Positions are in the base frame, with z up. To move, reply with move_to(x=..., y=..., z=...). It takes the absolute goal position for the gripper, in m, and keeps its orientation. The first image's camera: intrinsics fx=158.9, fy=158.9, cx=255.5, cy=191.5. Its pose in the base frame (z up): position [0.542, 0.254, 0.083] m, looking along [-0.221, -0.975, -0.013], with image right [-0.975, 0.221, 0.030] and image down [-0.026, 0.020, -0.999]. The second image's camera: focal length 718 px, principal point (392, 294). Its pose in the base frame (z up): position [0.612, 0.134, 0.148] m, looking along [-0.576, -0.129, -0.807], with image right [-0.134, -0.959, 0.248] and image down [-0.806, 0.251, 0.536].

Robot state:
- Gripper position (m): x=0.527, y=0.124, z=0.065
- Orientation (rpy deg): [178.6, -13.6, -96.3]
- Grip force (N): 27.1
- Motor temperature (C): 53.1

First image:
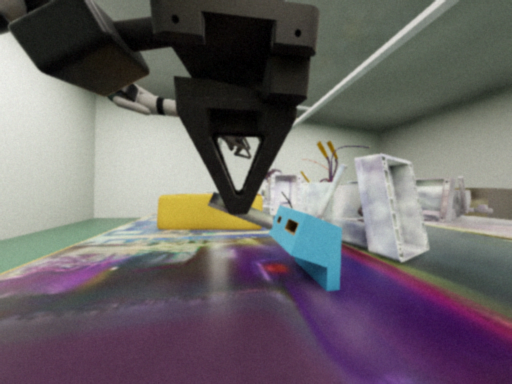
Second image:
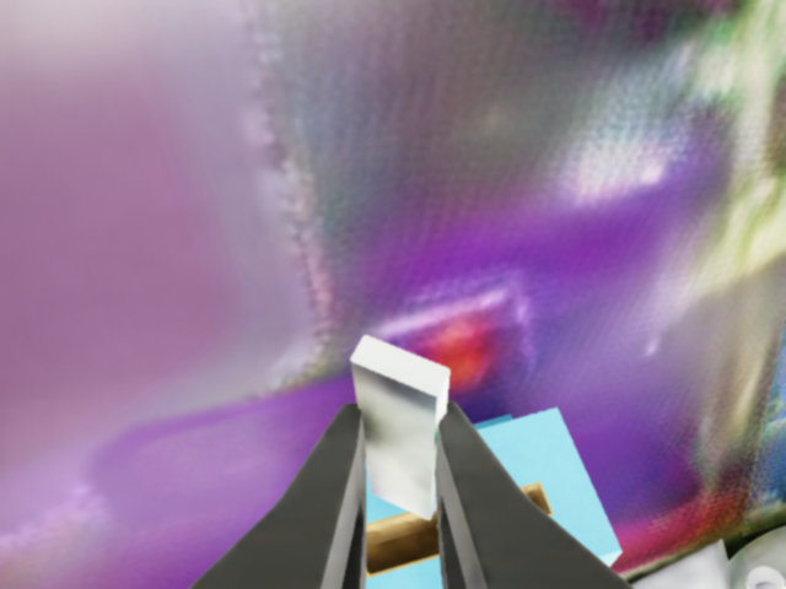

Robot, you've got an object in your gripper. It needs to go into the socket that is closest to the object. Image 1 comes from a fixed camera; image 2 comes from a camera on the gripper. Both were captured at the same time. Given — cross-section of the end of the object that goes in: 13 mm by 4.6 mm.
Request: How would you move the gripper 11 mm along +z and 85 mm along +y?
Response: move_to(x=0.527, y=0.209, z=0.076)
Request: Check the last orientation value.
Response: [178.6, -13.6, -96.3]
